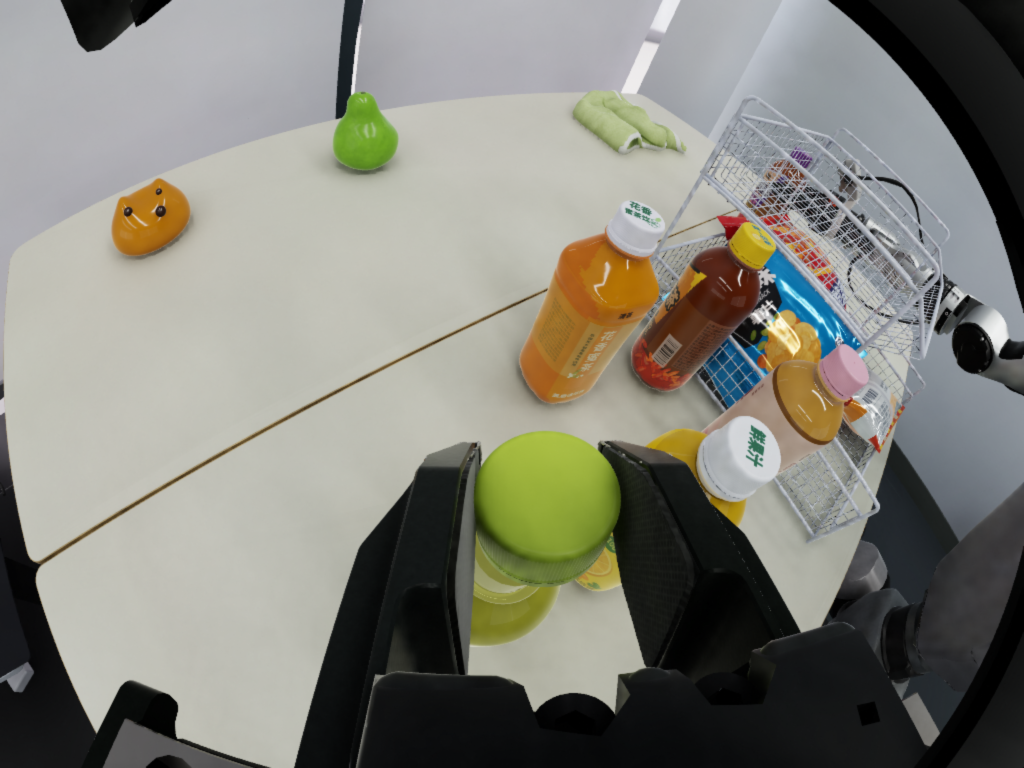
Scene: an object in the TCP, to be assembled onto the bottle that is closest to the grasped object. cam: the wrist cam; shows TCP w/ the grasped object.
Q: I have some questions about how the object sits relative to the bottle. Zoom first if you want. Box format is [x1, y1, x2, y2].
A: [430, 440, 650, 660]
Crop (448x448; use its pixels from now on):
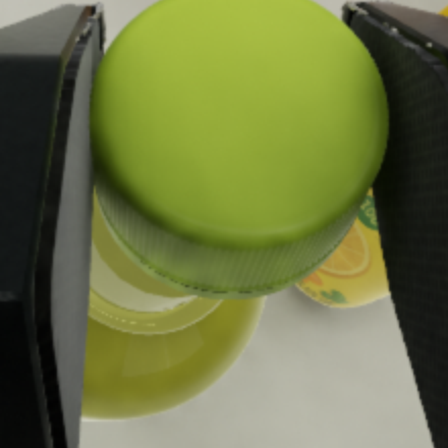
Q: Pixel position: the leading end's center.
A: [228, 174]
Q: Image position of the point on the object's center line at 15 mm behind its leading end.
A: [239, 115]
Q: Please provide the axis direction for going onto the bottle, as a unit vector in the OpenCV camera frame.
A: [-0.24, 0.53, 0.81]
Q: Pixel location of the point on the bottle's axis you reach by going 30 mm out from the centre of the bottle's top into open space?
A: [240, 154]
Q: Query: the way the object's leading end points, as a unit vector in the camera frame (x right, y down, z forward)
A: [-0.01, 0.65, 0.76]
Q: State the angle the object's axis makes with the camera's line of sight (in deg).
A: 23°
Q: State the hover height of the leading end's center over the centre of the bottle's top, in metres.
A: 0.0271 m
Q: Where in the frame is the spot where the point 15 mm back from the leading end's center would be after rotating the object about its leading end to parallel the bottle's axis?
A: [274, 134]
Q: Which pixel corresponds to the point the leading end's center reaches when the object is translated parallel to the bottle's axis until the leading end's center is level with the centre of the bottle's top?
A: [169, 223]
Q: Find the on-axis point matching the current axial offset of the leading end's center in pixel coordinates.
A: [232, 161]
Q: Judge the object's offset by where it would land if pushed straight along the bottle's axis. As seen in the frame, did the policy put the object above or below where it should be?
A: Below
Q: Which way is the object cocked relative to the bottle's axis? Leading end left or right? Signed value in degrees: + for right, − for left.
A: 13
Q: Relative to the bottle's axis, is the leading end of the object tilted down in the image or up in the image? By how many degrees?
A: down, 8°
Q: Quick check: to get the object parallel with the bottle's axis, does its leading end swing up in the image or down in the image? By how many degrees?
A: up, 8°
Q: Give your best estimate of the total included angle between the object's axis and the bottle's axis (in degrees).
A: 15°
